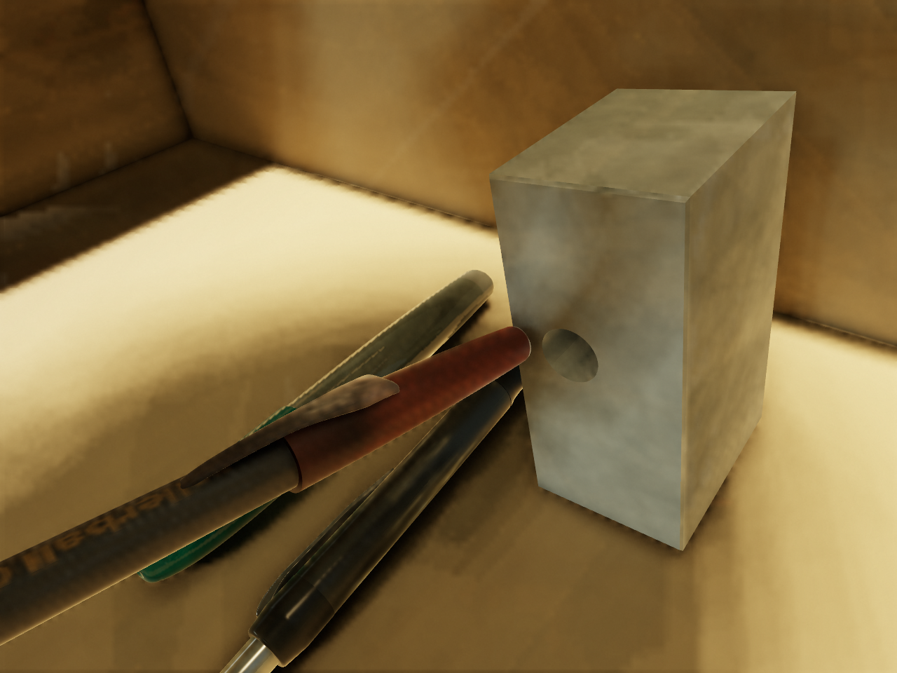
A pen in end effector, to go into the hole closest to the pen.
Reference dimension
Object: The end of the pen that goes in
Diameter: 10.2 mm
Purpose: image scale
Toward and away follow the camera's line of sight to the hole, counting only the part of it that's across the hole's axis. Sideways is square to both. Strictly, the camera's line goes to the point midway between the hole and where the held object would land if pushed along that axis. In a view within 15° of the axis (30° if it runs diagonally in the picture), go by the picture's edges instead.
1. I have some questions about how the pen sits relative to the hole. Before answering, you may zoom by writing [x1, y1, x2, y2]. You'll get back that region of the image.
[430, 200, 700, 470]
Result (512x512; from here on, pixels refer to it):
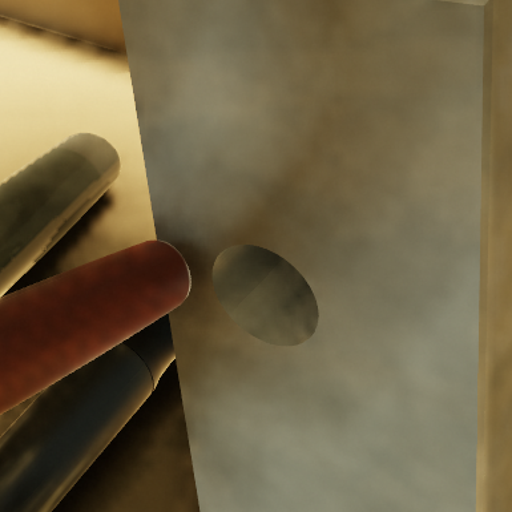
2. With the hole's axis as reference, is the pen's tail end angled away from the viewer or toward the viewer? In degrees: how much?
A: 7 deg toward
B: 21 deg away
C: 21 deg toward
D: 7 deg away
A
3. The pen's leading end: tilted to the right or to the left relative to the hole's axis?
right
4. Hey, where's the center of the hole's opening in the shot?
[263, 296]
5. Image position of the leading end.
[165, 271]
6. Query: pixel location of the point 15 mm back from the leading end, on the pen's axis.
[69, 320]
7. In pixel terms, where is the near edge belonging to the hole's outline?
[294, 267]
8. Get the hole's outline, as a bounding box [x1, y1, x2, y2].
[212, 244, 318, 346]
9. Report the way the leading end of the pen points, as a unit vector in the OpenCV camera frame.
[0.71, -0.32, 0.63]
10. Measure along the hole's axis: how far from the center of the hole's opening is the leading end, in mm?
3.9 mm
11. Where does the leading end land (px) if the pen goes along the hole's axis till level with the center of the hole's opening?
[185, 252]
